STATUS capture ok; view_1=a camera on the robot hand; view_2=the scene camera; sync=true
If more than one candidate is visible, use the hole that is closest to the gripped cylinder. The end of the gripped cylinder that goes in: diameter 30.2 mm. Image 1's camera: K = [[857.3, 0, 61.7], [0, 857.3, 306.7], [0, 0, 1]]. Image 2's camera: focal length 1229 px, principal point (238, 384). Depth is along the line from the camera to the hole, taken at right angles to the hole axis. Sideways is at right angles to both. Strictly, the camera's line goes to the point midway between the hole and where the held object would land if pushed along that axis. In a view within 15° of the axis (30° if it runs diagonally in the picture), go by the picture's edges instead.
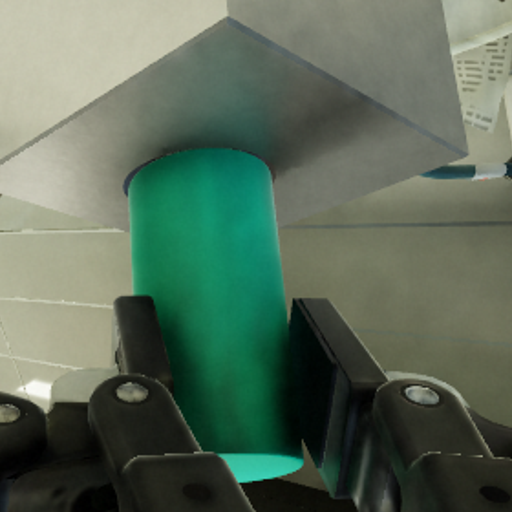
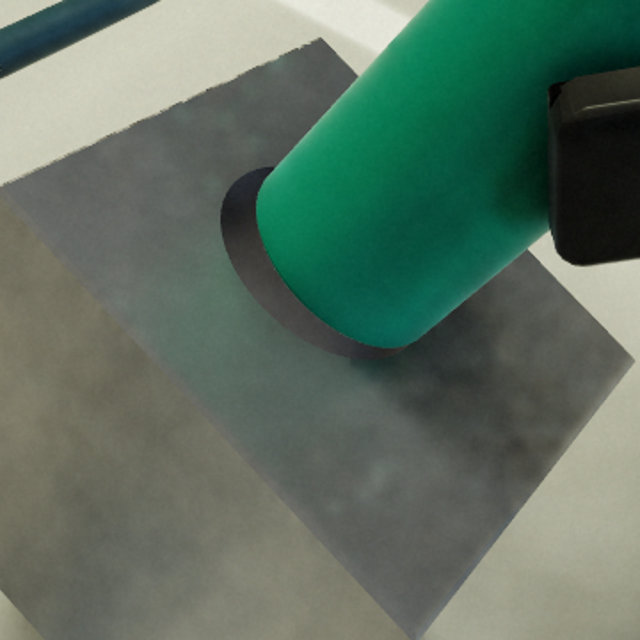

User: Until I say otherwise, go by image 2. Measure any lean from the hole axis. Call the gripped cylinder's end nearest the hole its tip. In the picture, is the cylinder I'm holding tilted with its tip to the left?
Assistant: Yes

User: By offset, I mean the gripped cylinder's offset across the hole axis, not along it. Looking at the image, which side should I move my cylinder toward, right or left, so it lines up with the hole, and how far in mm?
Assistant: Left, 1.7 mm

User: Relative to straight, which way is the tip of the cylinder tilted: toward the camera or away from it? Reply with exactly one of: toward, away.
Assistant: toward

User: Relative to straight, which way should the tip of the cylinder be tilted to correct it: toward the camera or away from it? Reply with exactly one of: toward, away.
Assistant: away

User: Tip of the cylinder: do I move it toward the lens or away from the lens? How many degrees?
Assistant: Away from the lens, 3°

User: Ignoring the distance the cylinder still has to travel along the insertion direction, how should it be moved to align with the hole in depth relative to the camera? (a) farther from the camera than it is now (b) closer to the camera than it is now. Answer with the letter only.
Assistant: b
